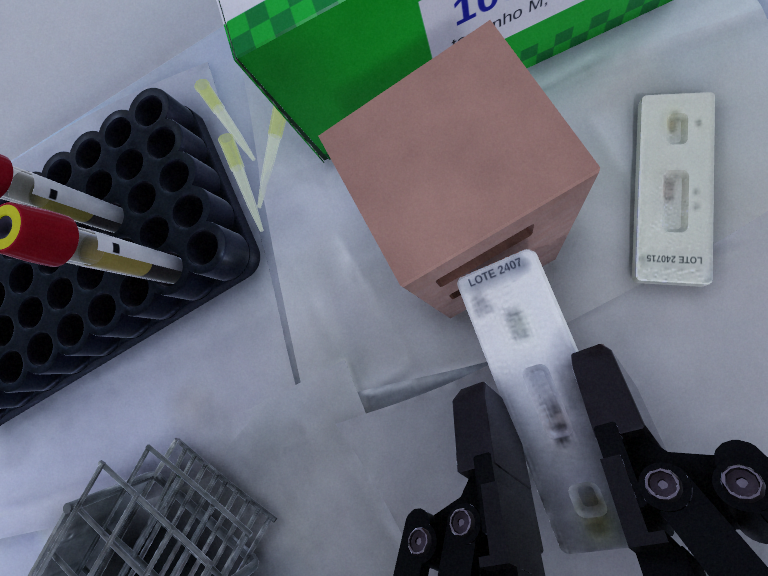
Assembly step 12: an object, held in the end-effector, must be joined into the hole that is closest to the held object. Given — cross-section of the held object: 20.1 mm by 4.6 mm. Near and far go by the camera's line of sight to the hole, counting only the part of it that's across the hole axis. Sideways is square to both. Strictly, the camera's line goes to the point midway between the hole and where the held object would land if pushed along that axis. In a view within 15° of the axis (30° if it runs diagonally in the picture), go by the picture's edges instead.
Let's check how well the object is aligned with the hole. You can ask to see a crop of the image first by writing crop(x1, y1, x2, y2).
crop(328, 136, 768, 576)
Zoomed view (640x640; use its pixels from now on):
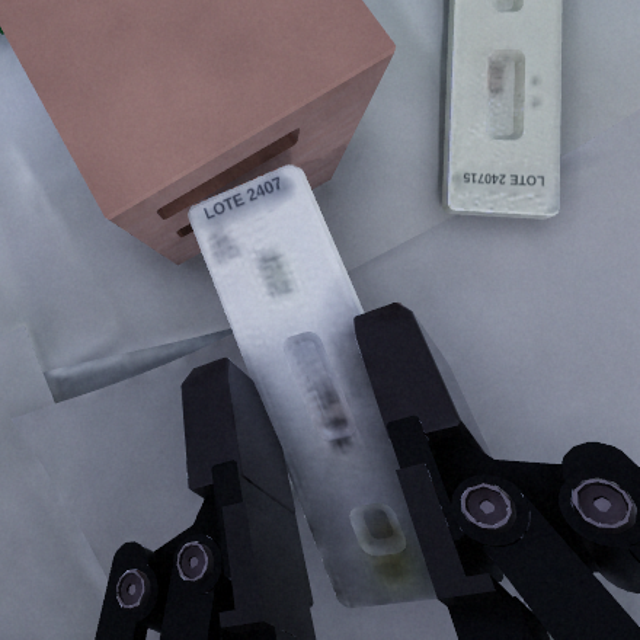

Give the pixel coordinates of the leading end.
(240, 186)

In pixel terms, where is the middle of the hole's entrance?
(227, 176)

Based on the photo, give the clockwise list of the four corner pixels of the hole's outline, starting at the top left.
(155, 211), (300, 126), (296, 143), (164, 220)

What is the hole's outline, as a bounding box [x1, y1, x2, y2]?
[155, 126, 300, 220]

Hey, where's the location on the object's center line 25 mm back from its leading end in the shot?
(298, 327)

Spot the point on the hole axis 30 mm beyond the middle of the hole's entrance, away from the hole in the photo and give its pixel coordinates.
(330, 341)

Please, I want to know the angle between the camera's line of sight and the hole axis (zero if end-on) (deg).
78

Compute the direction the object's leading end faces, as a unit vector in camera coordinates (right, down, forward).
[-0.33, -0.93, 0.18]

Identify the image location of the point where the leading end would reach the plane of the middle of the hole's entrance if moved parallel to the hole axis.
(235, 178)

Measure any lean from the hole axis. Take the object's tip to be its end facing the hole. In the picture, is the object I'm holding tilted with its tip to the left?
No

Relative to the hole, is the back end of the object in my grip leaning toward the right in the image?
No

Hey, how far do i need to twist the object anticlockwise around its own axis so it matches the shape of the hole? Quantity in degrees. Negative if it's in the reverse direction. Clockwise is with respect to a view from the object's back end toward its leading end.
-16

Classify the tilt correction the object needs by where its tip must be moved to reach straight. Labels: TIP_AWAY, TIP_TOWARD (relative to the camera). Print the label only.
TIP_AWAY

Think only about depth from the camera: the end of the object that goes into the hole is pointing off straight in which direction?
Toward the camera

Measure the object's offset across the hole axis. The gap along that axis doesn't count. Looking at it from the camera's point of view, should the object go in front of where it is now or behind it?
front

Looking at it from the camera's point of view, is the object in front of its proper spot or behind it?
behind

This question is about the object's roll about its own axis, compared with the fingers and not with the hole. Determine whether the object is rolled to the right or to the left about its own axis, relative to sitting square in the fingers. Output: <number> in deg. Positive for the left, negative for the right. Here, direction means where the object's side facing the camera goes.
1
